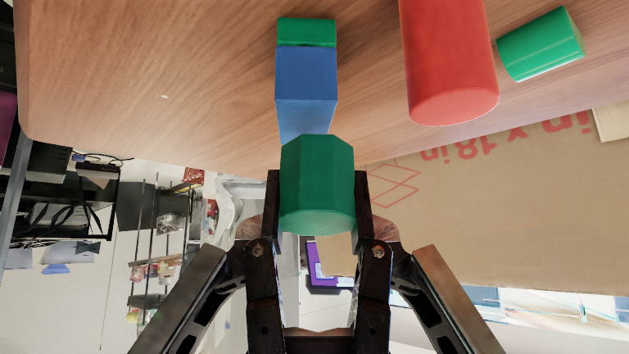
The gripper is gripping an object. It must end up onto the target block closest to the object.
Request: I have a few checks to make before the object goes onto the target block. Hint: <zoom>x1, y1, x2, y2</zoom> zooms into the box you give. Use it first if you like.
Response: <zoom>220, 70, 400, 250</zoom>
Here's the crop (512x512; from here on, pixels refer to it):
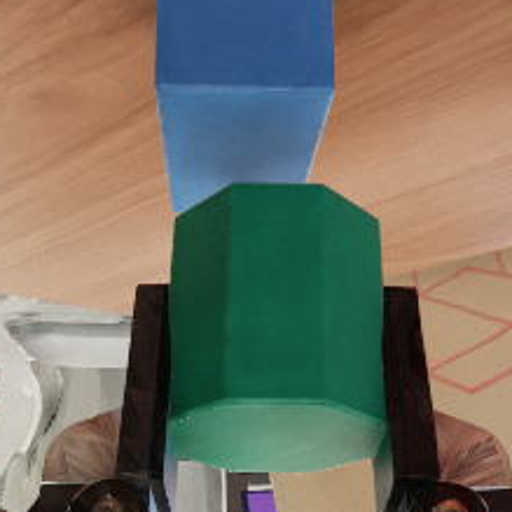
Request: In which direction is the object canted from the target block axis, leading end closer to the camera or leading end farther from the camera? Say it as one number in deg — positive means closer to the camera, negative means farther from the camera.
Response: -14
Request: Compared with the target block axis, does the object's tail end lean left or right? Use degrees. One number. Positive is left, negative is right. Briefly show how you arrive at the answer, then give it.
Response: Leading end at x=276, y=238
30 mm back along its center line: x=276, y=384
If it were straight, that would be at x=278, y=395
The difference has a component of 2.8 px left
At about 5.61 px/mm, that's 2.8 / 5.61 = 0.5 mm
Its tail end leans asin(0.5 / 30) = 1° that way, so its leading end points right
Answer: +1
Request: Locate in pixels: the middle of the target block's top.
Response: x=239, y=163
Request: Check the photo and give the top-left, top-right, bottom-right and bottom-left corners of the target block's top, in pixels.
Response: x=153, y=87, x=337, y=91, x=299, y=215, x=171, y=214
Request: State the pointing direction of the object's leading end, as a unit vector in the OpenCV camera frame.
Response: [0.00, -0.89, 0.46]
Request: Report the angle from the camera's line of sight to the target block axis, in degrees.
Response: 67
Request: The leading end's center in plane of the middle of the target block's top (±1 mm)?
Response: No
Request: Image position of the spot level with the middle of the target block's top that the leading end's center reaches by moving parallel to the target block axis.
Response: x=275, y=164
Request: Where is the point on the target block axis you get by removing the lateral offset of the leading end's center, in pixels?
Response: x=240, y=238
